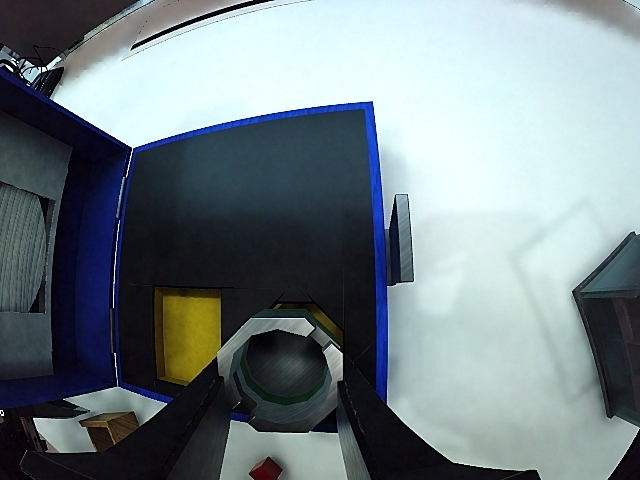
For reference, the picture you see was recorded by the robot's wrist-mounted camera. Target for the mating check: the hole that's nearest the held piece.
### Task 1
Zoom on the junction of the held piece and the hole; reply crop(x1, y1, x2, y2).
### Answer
crop(200, 240, 400, 440)
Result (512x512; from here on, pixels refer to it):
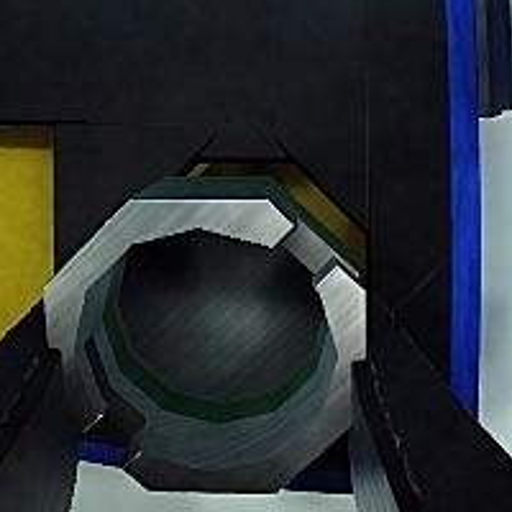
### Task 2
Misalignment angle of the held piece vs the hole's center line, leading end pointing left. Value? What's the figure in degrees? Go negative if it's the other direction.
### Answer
13
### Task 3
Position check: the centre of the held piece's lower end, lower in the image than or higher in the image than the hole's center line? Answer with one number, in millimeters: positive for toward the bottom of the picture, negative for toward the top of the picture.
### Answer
0
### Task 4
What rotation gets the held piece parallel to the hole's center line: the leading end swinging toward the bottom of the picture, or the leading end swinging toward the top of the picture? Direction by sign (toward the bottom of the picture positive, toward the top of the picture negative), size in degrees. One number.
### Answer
3
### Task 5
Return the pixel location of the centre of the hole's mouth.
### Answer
[242, 282]
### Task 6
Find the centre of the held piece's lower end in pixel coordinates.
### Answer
[222, 297]
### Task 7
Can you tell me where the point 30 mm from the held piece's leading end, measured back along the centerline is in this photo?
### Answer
[203, 357]
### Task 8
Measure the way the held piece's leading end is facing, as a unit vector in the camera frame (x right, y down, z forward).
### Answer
[-0.03, 0.14, 0.99]
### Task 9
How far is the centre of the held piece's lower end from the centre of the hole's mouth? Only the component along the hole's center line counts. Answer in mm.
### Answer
12 mm
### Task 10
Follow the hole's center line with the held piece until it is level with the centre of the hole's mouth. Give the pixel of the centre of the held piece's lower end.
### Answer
[241, 284]
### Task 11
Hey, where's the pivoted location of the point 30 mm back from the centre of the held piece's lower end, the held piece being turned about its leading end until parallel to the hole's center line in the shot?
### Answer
[151, 343]
